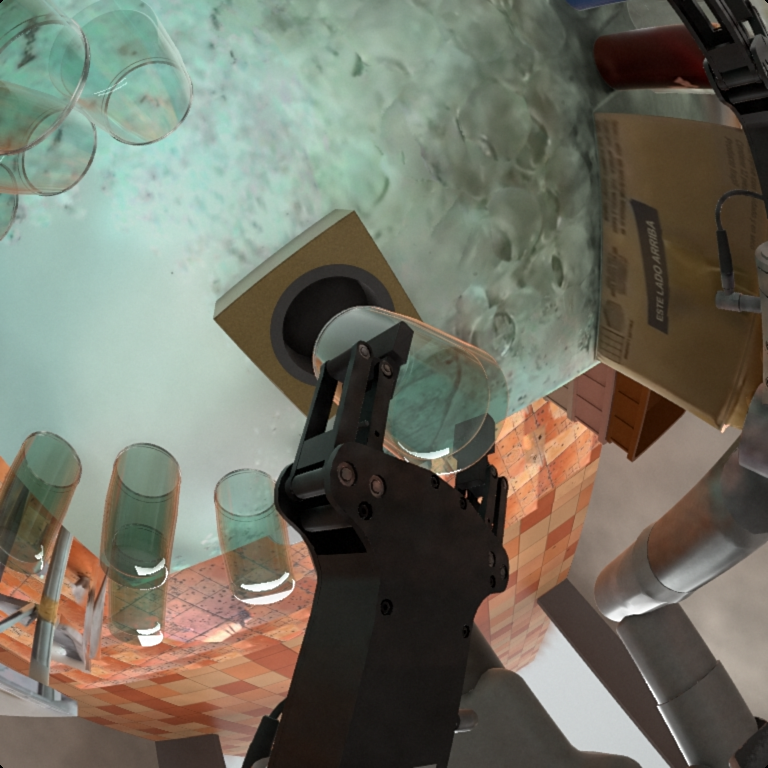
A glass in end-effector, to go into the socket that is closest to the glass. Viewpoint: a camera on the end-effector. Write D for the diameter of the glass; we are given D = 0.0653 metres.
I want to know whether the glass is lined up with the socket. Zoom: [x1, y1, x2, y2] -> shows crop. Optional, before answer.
[200, 220, 540, 560]
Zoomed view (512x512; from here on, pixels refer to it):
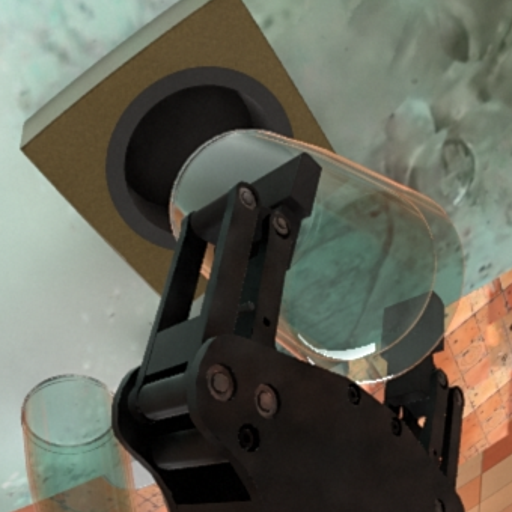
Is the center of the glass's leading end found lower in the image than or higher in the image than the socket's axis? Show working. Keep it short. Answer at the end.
Leading end at [245, 206], socket at [204, 163]
Gap along the axis ≈ 23.3 mm
Pushed straight in, it lands at [228, 186]
Its miss has a component of 26.4 px down in the image
Scale that way ≈ 2.08 px/mm
Offset = 26.4 / 2.08 = 12.7 mm
Answer: Lower
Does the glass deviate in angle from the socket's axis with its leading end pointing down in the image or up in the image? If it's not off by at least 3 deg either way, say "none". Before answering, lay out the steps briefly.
Leading end at [245, 206]
50 mm back along its center line: [291, 235]
If it were straight, that would be at [292, 261]
The difference has a component of 25.2 px up in the image
At about 2.57 px/mm, that's 25.2 / 2.57 = 9.8 mm
Its back end leans asin(9.8 / 50) = 11° that way, so its leading end points down in the image
Answer: Down
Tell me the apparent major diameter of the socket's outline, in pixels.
160
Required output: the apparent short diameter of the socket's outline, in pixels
145
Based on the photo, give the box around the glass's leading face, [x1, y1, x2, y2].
[169, 129, 314, 279]
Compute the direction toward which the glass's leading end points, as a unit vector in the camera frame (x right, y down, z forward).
[-0.37, -0.26, 0.89]
